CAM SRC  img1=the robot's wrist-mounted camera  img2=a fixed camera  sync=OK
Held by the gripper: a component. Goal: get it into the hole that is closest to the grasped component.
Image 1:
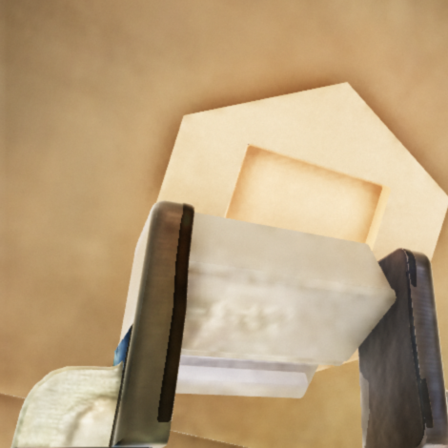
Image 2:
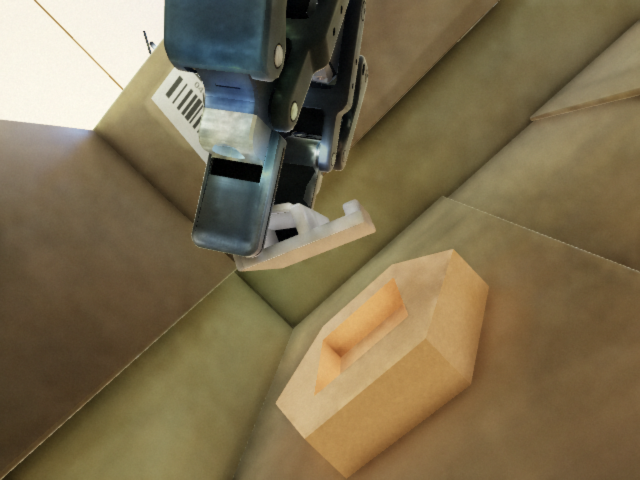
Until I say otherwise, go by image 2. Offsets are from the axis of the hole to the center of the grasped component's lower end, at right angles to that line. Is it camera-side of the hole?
Yes.
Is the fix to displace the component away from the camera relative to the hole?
Yes
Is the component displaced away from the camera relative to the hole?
No
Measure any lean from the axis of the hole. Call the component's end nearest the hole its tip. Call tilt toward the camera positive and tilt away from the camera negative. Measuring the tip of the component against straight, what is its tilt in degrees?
+11°
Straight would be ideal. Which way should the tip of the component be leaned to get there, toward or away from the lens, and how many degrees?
Away from the lens, 11°
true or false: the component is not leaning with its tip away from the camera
true
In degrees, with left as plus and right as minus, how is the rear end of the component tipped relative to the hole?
-25°
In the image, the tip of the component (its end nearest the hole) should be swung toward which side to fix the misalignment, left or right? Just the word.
right
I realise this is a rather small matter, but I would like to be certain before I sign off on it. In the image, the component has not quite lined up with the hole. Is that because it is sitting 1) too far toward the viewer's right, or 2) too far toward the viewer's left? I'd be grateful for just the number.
1
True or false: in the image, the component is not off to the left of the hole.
True
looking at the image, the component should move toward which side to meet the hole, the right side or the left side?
the left side
